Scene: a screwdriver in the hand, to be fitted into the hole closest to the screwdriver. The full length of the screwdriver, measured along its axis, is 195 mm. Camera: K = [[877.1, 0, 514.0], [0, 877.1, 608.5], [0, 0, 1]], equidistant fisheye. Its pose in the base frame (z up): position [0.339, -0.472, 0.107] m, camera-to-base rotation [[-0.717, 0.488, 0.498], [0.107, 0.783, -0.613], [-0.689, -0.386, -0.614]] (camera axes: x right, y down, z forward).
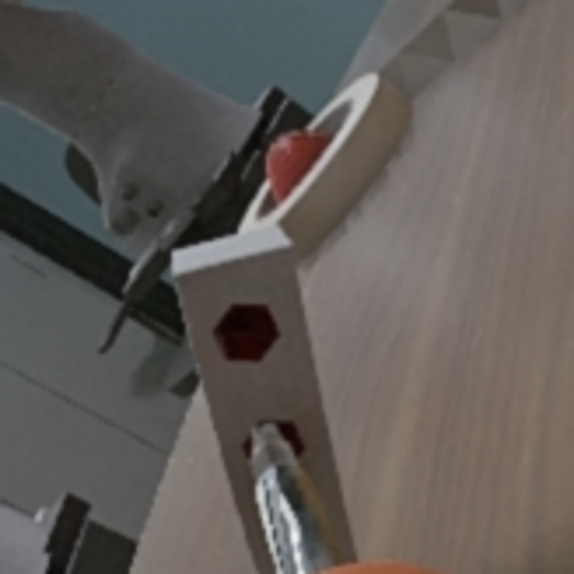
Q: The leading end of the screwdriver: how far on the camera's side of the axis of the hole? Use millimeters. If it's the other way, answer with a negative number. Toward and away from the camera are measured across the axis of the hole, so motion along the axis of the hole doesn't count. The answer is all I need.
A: 5
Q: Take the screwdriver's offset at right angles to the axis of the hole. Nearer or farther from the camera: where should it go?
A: farther
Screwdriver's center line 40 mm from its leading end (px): (301,539)
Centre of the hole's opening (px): (273,447)
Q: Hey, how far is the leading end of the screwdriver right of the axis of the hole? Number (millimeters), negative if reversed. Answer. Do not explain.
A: -1
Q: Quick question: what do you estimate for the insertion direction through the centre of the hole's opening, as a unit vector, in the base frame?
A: [0.37, -0.93, 0.00]
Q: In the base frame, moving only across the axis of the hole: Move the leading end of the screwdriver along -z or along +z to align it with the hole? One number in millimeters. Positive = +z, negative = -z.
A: -5
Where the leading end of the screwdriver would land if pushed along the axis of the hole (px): (260,422)
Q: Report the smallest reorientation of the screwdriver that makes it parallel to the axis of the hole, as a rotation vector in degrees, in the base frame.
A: [-1, 0, -1]
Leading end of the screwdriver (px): (263,430)
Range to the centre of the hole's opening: 15.6 cm
